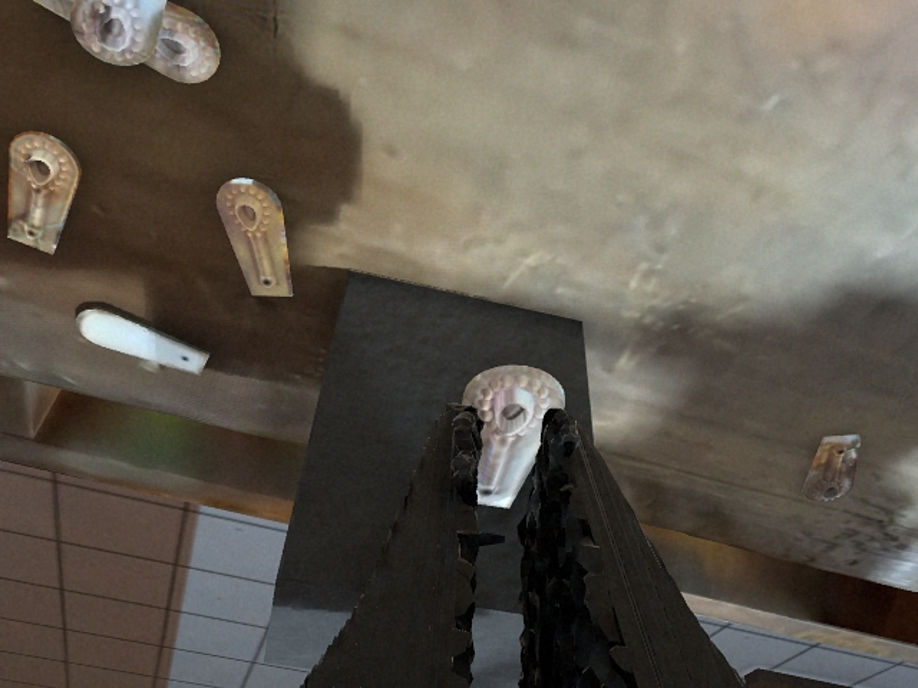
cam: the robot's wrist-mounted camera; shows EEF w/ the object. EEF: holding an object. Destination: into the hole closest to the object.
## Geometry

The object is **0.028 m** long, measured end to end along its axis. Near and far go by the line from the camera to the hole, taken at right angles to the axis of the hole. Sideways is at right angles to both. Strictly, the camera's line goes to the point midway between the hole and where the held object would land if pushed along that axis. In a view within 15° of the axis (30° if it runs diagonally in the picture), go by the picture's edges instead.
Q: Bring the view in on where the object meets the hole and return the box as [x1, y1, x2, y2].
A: [310, 270, 650, 610]
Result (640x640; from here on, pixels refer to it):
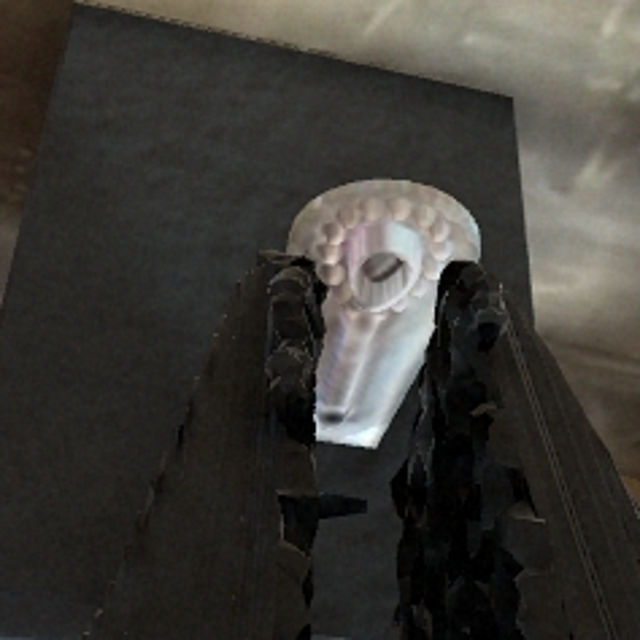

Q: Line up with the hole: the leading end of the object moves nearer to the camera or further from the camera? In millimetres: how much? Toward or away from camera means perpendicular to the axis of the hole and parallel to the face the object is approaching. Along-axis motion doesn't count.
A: Further, 2 mm

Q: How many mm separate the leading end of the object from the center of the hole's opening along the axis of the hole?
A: 13 mm

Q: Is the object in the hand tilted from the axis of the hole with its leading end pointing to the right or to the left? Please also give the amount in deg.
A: Right, 4°

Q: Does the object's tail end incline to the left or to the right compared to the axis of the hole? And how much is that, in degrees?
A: Left, 4°

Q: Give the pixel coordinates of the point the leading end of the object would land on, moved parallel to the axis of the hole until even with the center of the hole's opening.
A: [276, 521]

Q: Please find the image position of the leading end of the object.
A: [319, 436]

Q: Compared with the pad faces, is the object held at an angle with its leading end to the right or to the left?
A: Left

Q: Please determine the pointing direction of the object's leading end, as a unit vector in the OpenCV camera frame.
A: [-0.16, 0.68, 0.71]

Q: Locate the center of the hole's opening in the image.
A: [294, 503]
